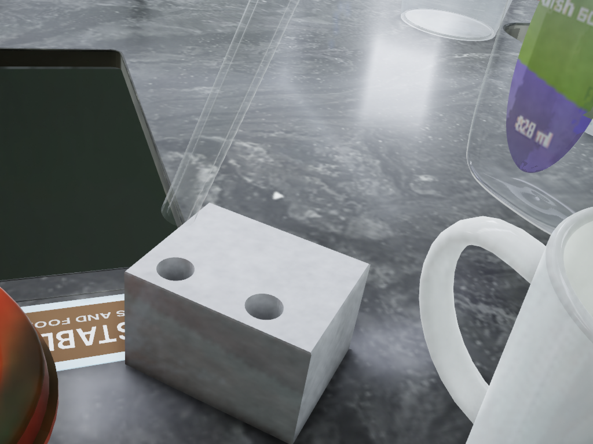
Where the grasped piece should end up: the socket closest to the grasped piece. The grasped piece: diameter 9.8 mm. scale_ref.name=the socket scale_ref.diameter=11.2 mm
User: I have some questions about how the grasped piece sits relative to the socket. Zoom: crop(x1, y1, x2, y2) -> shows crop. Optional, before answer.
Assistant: crop(30, 110, 250, 330)
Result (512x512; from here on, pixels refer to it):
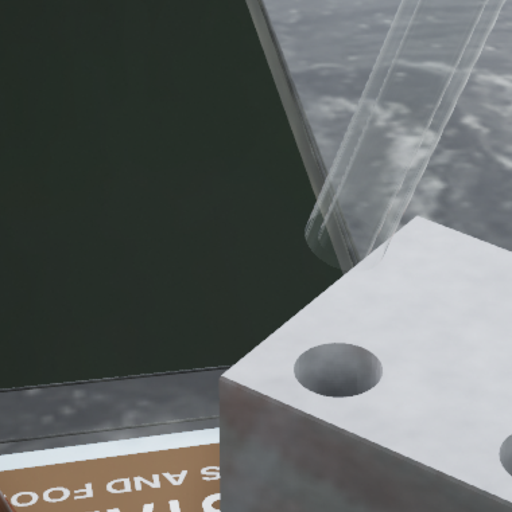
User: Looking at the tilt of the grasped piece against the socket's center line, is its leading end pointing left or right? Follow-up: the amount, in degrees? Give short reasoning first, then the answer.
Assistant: Leading end at [344, 241]
30 mm back along its center line: [428, 54]
If it were straight, that would be at [355, 15]
The difference has a component of 74.6 px right
At about 9.25 px/mm, that's 74.6 / 9.25 = 8.1 mm
Its back end leans asin(8.1 / 30) = 16° that way, so its leading end points left
=> 16° left
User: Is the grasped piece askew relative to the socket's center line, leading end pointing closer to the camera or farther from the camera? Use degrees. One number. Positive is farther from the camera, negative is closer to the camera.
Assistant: 10
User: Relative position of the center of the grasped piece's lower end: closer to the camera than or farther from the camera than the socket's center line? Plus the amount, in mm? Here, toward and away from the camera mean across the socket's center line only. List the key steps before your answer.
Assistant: Leading end at [344, 241], socket at [338, 369]
Gap along the axis ≈ 19.6 mm
Pushed straight in, it lands at [338, 368]
Its miss has a component of 1.1 px farther from the camera
Scale that way ≈ 4.85 px/mm
Offset = 1.1 / 4.85 = 0.2 mm
=> 0.2 mm farther
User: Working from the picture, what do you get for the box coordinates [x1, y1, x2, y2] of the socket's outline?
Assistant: [293, 342, 382, 397]
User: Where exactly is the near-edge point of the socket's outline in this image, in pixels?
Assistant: [337, 397]
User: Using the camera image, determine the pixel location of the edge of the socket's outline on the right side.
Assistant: [382, 370]
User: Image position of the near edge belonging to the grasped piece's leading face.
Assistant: [341, 269]
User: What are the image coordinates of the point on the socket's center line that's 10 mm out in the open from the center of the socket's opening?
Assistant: [341, 306]
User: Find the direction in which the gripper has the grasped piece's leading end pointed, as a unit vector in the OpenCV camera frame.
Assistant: [-0.42, 0.67, 0.61]
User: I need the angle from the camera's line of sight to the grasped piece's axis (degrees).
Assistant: 48
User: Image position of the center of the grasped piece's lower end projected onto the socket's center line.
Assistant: [344, 242]
